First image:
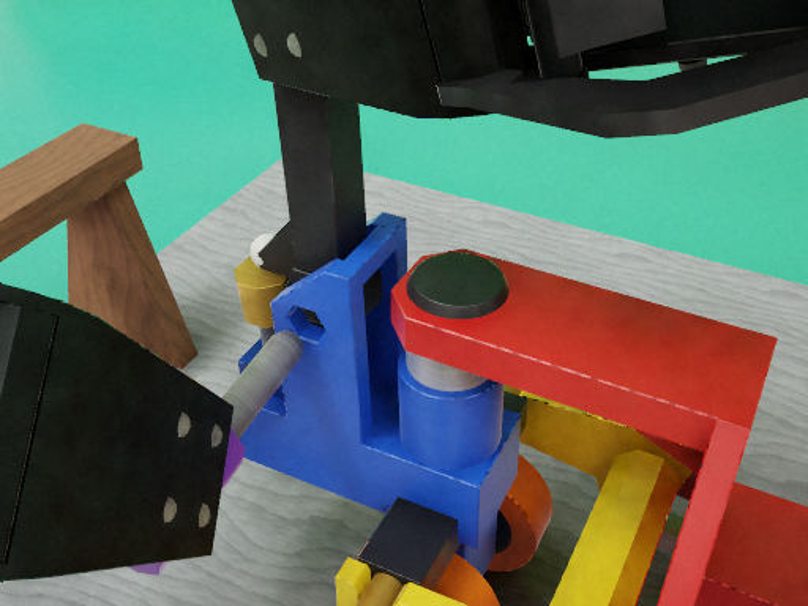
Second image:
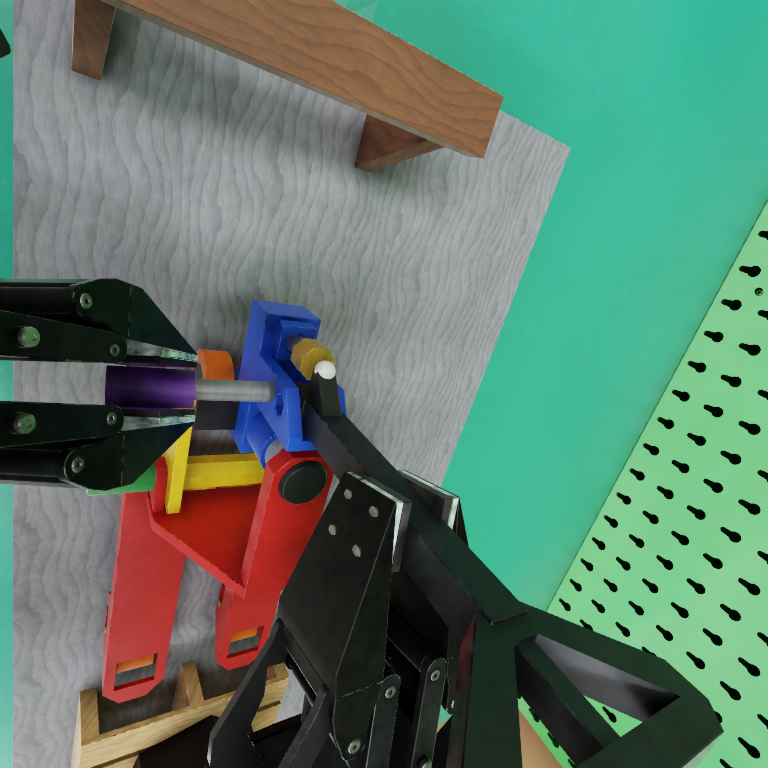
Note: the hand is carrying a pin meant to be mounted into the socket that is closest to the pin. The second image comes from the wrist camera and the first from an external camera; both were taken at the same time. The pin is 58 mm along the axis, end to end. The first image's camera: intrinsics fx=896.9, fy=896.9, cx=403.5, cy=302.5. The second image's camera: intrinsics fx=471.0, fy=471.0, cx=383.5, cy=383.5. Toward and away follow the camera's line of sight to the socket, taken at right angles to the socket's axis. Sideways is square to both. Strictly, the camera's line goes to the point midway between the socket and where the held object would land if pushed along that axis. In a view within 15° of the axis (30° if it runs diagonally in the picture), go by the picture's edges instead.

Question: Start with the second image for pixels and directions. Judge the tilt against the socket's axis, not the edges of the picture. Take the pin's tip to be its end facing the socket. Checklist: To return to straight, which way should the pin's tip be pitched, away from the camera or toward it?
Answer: The tip should be pitched 4° away from the camera.
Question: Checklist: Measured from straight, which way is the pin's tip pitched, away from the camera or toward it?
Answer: The tip is pitched 4° toward the camera.
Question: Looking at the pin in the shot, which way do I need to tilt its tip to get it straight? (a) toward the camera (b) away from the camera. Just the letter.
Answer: b
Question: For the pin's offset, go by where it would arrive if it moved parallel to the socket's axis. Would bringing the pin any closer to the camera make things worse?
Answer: No
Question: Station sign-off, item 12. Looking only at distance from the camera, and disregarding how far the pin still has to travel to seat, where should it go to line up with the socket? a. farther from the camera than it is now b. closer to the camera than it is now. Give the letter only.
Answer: b
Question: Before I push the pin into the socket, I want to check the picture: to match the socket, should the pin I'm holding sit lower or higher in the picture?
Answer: lower
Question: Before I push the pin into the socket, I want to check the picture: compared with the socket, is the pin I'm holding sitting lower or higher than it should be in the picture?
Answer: higher
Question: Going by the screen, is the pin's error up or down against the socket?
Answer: The error is up on the screen.
